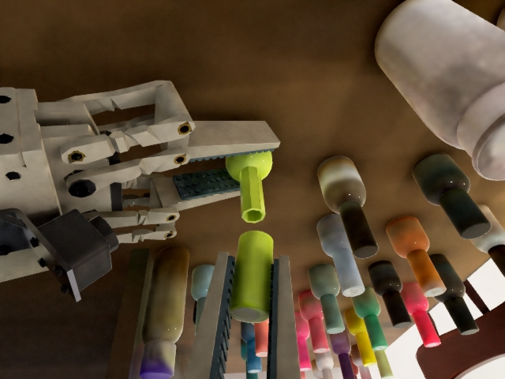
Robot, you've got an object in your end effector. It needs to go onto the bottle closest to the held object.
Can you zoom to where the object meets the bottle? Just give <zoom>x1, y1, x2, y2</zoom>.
<zoom>190, 150, 350, 310</zoom>
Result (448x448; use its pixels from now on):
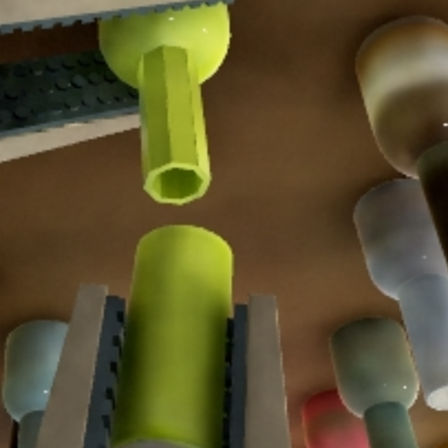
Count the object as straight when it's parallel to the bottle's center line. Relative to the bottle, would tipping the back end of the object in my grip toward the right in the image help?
Yes
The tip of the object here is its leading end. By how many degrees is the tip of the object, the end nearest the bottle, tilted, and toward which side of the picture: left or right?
8.6° to the right
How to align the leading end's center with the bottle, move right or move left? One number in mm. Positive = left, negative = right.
0
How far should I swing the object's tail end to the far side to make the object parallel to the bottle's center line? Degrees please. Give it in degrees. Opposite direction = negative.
0.9
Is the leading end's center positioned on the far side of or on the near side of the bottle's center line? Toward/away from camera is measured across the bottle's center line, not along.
Near side
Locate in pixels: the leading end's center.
(184, 251)
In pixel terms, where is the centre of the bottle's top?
(177, 183)
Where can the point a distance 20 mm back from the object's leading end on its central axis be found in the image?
(175, 356)
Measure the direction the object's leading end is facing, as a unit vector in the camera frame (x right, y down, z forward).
[0.08, -0.71, 0.70]
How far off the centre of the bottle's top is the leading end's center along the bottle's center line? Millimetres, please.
18 mm
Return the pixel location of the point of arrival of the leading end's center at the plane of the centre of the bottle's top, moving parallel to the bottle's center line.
(177, 172)
